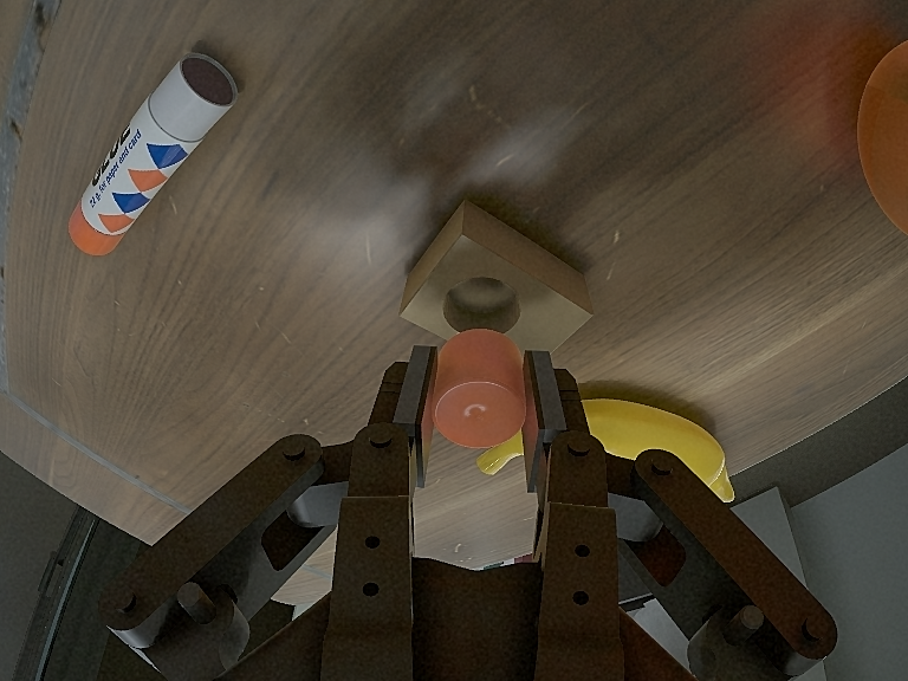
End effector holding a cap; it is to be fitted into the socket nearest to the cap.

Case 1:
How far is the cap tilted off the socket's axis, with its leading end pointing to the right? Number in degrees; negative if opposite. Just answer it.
0
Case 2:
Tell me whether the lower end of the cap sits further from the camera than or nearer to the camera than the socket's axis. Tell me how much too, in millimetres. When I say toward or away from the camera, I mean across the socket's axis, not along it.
further, 2 mm
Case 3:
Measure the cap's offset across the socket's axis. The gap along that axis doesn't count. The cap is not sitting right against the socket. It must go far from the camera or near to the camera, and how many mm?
Near to the camera, by 2 mm.
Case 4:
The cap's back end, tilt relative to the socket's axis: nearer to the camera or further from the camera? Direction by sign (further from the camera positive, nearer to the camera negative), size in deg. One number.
-11
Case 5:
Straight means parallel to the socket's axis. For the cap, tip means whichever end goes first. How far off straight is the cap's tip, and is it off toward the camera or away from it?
11°, away from the camera
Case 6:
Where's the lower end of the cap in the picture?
(480, 365)
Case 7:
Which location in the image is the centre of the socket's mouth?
(481, 309)
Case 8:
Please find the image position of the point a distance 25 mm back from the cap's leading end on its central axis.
(478, 416)
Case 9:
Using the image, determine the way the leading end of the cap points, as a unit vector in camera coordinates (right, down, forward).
[0.07, -0.52, 0.85]
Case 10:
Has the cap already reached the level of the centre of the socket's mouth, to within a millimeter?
no
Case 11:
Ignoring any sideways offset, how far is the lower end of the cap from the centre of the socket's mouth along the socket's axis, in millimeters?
26 mm
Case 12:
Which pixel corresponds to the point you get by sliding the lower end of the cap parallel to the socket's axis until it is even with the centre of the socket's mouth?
(481, 313)
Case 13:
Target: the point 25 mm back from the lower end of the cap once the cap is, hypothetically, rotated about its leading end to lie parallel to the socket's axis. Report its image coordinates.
(478, 428)
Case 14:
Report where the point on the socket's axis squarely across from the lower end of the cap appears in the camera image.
(480, 361)
